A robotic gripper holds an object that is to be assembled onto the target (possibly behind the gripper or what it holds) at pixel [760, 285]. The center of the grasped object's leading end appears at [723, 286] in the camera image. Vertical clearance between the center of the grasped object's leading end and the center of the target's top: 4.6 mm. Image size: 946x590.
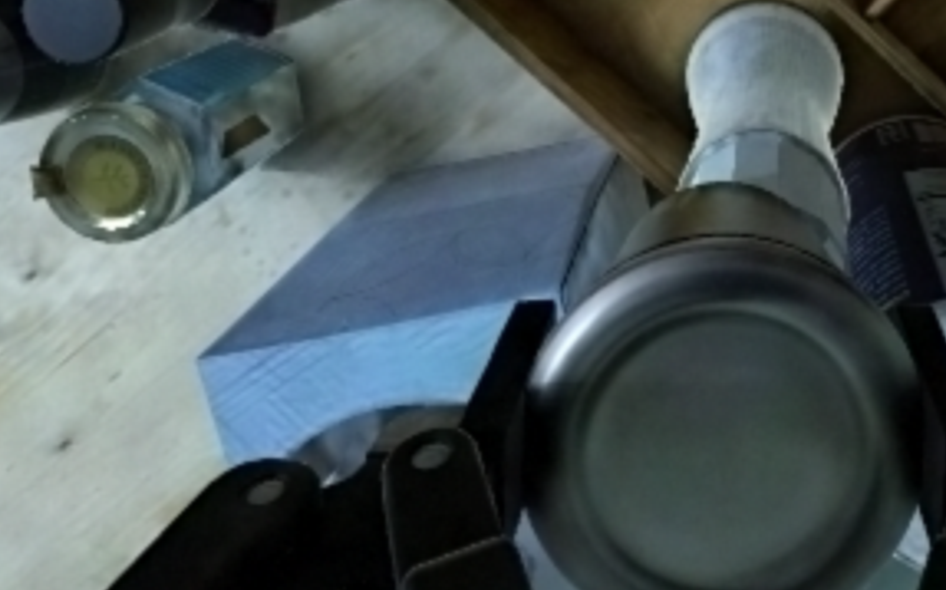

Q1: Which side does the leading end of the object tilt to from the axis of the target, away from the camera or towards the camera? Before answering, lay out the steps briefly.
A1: Leading end at [723, 286]
50 mm back along its center line: [724, 415]
If it were straight, that would be at [707, 448]
The difference has a component of 31.7 px towards the camera
At about 5.45 px/mm, that's 31.7 / 5.45 = 5.8 mm
Its back end leans asin(5.8 / 50) = 7° that way, so its leading end points away from the camera
=> away
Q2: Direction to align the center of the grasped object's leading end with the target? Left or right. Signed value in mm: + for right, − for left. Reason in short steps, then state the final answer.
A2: Leading end at [723, 286], target at [760, 285]
Gap along the axis ≈ 4.6 mm
Pushed straight on, it lands at [724, 275]
Its miss has a component of 36.1 px left
Scale that way ≈ 4.34 px/mm
Offset = 36.1 / 4.34 = 8.3 mm
=> 8.3
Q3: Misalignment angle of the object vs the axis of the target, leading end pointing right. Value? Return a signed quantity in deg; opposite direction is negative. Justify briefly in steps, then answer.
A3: Leading end at [723, 286]
50 mm back along its center line: [724, 415]
If it were straight, that would be at [707, 448]
The difference has a component of 15.1 px right
At about 6.0 px/mm, that's 15.1 / 6.0 = 2.5 mm
Its back end leans asin(2.5 / 50) = 3° that way, so its leading end points left
=> -3
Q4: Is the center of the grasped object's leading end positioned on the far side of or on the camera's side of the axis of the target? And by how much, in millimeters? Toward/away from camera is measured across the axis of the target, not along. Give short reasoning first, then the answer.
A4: Leading end at [723, 286], target at [760, 285]
Gap along the axis ≈ 4.6 mm
Pushed straight on, it lands at [724, 275]
Its miss has a component of 7.4 px towards the camera
Scale that way ≈ 4.06 px/mm
Offset = 7.4 / 4.06 = 1.8 mm
=> camera's side, 1.8 mm
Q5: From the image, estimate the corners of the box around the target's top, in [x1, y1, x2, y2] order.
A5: [668, 198, 851, 369]
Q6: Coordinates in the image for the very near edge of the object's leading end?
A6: [728, 179]
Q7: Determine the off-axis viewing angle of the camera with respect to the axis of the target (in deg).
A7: 30°
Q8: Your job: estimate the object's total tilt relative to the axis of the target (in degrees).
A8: 7°
